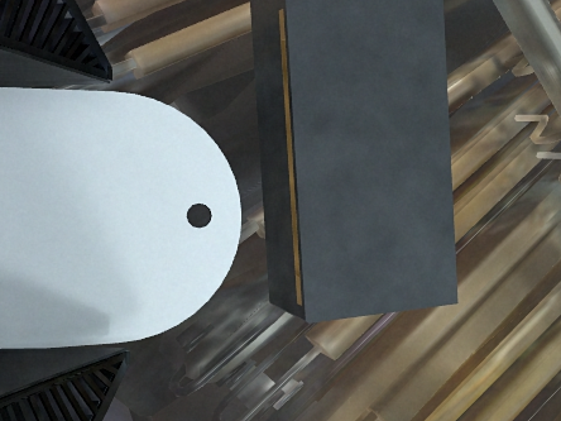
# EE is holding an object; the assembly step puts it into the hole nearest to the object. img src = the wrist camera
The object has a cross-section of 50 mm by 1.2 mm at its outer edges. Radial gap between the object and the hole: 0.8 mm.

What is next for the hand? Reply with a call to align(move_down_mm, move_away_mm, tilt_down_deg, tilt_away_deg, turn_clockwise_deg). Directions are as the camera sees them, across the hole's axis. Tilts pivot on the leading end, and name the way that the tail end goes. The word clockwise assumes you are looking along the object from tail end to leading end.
align(-11.3, 2.6, 3, 1, 4)
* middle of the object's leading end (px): (240, 214)
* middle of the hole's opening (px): (290, 159)
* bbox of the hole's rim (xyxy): [281, 39, 299, 276]
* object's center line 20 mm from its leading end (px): (141, 216)
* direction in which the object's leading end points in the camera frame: [0.88, -0.02, 0.47]
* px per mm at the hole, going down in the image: 4.6
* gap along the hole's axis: 12.3 mm
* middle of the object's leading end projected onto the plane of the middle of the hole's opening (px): (297, 210)
